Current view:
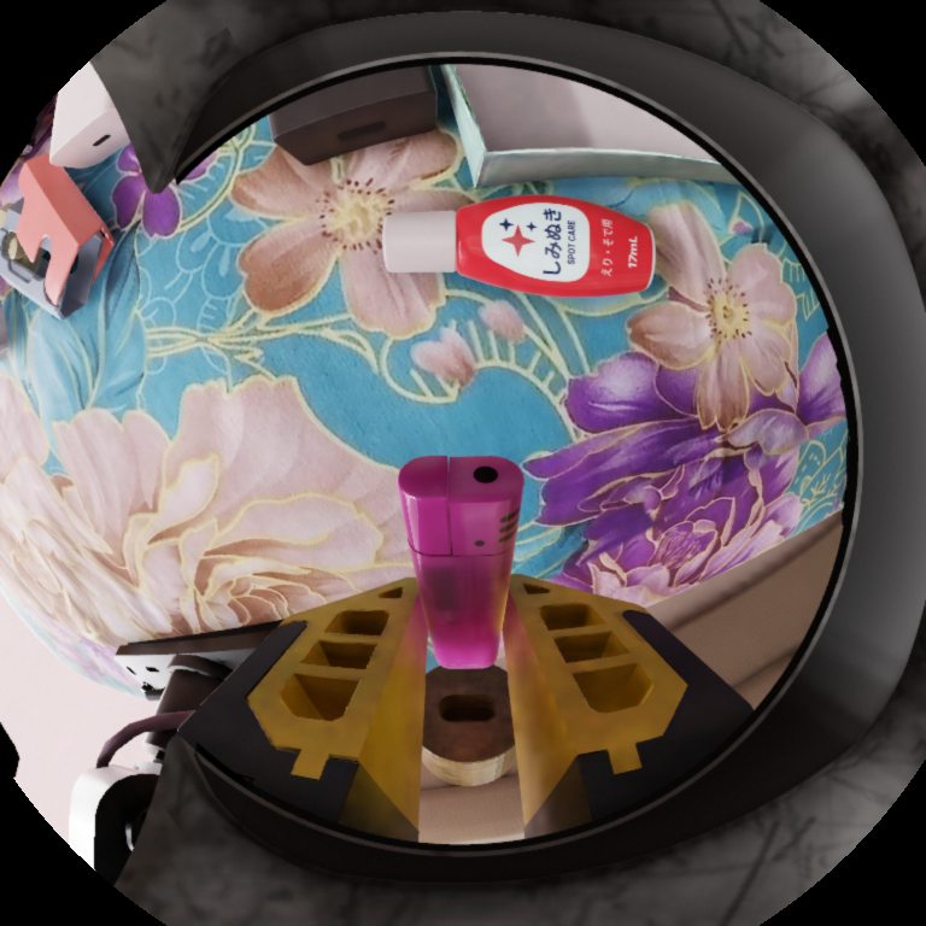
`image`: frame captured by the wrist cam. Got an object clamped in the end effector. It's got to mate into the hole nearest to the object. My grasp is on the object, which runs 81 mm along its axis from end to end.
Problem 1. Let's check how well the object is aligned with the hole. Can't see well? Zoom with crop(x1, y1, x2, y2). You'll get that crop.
crop(290, 410, 700, 820)
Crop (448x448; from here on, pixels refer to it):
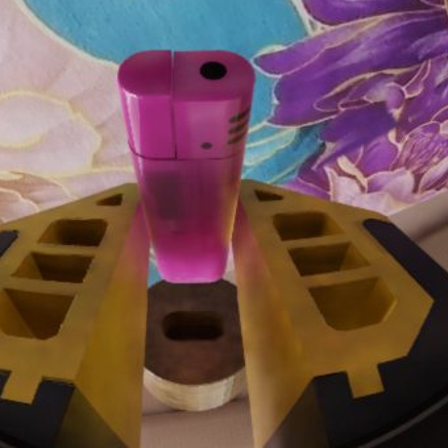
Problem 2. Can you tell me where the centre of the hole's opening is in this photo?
(193, 325)
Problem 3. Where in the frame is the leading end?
(192, 267)
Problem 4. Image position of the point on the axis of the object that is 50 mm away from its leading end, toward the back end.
(188, 183)
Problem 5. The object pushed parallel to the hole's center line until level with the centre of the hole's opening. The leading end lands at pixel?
(193, 300)
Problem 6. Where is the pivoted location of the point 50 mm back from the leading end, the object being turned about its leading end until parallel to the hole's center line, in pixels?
(187, 139)
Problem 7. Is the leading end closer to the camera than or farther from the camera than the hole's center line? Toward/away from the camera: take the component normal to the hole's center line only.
Farther
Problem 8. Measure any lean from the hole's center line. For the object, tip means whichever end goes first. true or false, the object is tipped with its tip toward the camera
false
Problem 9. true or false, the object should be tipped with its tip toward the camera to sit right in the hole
true
